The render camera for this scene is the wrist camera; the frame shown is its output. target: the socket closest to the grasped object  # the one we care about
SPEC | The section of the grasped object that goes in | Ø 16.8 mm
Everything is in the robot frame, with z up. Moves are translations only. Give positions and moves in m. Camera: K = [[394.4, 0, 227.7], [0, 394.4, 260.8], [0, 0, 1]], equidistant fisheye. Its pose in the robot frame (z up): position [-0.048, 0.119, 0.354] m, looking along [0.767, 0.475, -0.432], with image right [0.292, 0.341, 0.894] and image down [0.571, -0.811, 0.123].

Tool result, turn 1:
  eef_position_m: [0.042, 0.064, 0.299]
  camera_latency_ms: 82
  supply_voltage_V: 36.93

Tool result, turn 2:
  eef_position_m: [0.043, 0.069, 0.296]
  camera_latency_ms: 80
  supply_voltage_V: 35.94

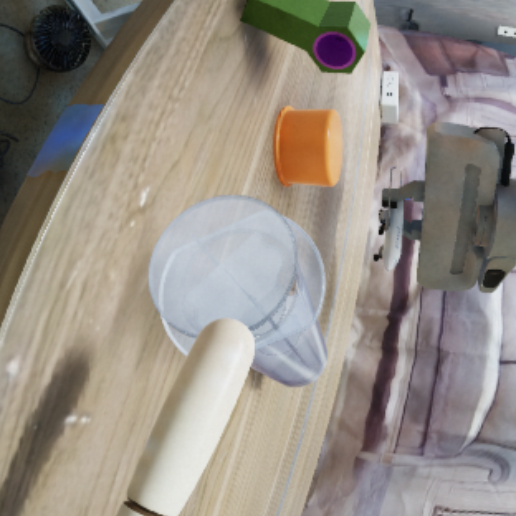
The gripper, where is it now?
[0.043, 0.069, 0.296]
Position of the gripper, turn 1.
[0.042, 0.064, 0.299]
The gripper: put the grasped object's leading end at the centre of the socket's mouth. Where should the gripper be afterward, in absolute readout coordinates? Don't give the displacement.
[0.046, 0.234, 0.295]
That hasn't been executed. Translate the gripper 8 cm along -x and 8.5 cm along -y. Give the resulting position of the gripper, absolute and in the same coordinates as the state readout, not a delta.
[-0.037, -0.016, 0.296]
